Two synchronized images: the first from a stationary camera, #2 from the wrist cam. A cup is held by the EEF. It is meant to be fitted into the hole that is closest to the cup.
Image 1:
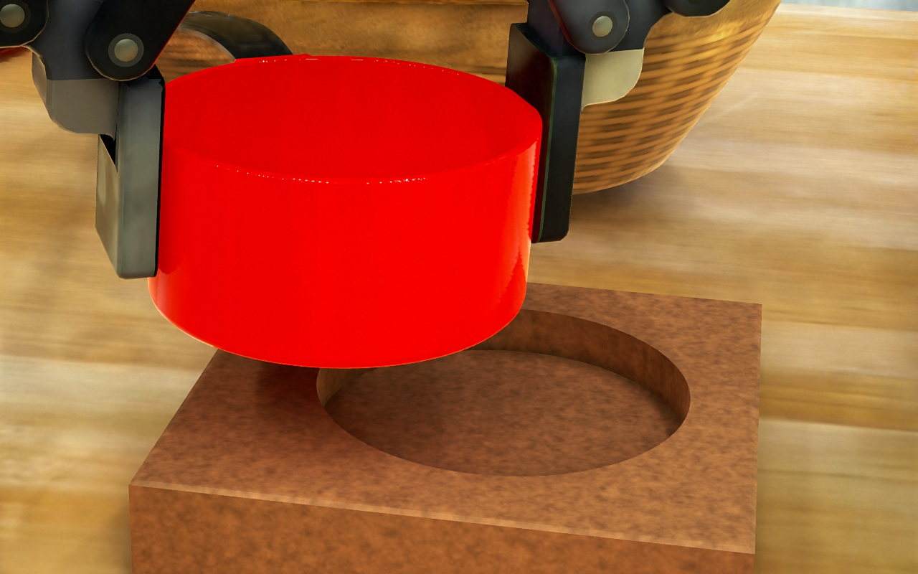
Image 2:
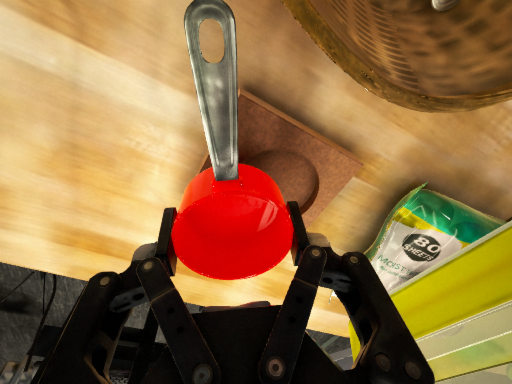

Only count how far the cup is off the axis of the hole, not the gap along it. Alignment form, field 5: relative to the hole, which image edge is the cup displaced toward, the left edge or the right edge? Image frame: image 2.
Left edge

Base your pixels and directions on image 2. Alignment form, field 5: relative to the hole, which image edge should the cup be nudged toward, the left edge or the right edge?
Right edge

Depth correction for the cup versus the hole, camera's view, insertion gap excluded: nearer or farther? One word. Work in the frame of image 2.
farther

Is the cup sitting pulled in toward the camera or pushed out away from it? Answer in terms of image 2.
Pulled in toward the camera, 7 mm.
